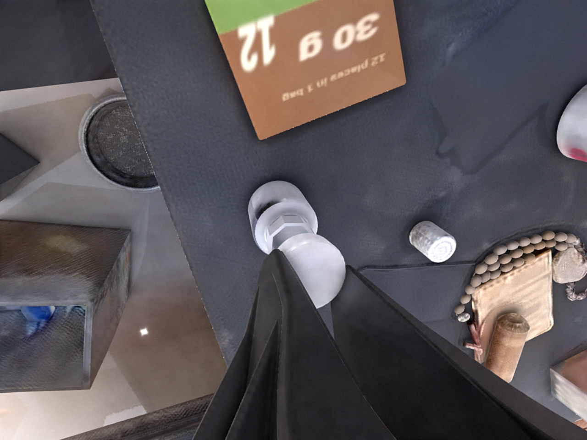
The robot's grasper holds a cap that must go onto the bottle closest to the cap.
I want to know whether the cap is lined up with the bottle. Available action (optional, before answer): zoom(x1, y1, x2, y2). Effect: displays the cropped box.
zoom(250, 180, 380, 310)
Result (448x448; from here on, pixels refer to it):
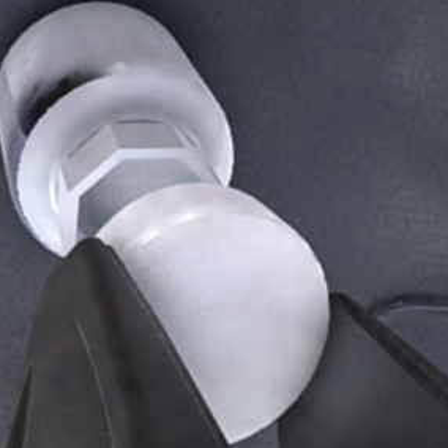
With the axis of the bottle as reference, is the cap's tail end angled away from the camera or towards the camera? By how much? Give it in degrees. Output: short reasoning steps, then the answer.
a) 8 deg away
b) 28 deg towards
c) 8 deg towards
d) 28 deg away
If it were straight, the cap would be seen about 37° from end-on
It's seen about 29° from end-on
Its tail end leans 37 - 29 = 8° towards the camera, so its leading end points away from the camera
Answer: c
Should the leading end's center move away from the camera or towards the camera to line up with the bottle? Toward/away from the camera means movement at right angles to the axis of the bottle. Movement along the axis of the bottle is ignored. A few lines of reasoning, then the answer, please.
Leading end at [182, 294], bottle at [145, 220]
Gap along the axis ≈ 18.5 mm
Pushed straight on, it lands at [147, 213]
Its miss has a component of 5.5 px towards the camera
Scale that way ≈ 6.62 px/mm
Offset = 5.5 / 6.62 = 0.8 mm
Answer: away
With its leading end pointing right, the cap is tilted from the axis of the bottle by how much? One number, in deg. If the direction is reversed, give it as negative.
-7
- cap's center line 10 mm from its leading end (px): [212, 332]
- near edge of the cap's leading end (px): [136, 193]
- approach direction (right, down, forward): [-0.22, -0.43, 0.88]
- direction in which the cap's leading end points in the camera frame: [-0.28, -0.25, 0.93]
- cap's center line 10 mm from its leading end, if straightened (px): [205, 348]
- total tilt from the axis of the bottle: 11 deg
